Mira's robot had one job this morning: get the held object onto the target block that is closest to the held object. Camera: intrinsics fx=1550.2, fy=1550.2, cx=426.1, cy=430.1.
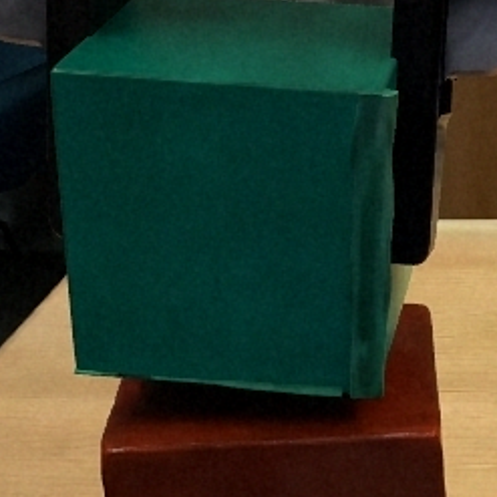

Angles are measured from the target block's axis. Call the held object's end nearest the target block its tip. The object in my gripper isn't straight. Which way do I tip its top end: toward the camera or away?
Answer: Away from the camera.
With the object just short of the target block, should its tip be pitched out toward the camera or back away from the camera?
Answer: Out toward the camera
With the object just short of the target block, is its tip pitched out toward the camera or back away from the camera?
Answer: Back away from the camera
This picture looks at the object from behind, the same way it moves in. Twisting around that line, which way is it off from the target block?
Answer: Clockwise.
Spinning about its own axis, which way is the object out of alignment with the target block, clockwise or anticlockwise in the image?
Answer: It's out clockwise.
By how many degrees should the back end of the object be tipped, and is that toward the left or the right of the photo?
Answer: 4°, toward the left.
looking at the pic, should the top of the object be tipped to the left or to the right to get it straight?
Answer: left
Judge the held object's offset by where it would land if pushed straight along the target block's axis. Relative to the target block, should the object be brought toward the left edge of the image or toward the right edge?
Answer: It should be brought toward the right edge.
